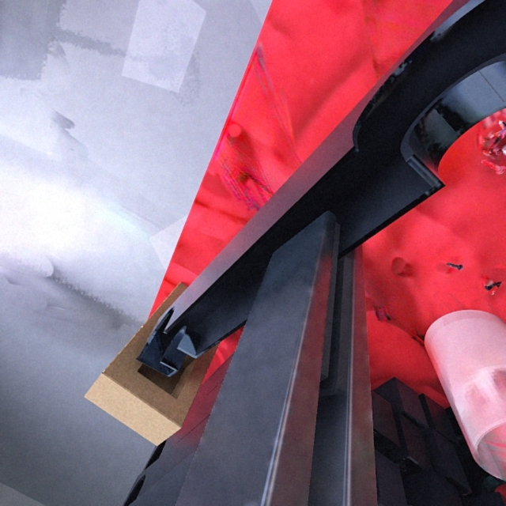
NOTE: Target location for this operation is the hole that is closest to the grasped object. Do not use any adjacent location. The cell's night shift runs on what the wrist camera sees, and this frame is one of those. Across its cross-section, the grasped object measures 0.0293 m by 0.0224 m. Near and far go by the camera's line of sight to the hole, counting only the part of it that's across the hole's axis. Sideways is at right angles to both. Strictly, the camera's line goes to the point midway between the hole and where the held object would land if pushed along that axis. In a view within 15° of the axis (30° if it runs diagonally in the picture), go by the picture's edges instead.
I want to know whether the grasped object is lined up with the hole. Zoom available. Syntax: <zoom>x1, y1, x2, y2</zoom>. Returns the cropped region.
<zoom>30, 180, 280, 430</zoom>
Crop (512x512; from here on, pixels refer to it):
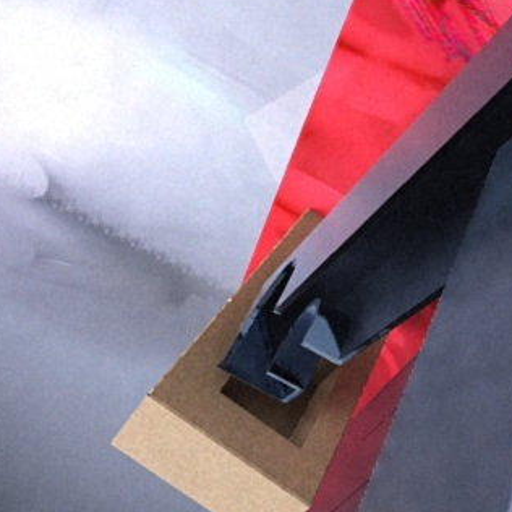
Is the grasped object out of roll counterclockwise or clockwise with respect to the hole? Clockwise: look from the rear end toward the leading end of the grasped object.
counterclockwise
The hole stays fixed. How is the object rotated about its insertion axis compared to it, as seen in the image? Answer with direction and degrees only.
counterclockwise 8 degrees
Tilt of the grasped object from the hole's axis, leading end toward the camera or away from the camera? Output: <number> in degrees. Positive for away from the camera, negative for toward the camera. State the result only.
9
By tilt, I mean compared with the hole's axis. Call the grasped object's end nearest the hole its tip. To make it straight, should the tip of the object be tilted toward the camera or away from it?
The tip should be tilted 9° toward the camera.
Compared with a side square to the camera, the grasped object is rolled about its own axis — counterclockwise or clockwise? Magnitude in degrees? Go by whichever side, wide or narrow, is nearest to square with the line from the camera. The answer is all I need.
21° counterclockwise
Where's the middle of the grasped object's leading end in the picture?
(274, 340)
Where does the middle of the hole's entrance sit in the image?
(290, 372)
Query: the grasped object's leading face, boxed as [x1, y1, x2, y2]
[215, 282, 325, 403]
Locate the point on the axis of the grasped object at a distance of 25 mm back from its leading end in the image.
(309, 309)
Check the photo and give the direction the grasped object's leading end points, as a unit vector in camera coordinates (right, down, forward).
[-0.58, 0.55, 0.61]
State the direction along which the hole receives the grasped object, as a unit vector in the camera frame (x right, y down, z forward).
[-0.60, 0.65, 0.47]
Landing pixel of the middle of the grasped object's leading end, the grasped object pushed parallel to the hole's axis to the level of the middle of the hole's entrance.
(265, 350)
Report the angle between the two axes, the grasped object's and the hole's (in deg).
10
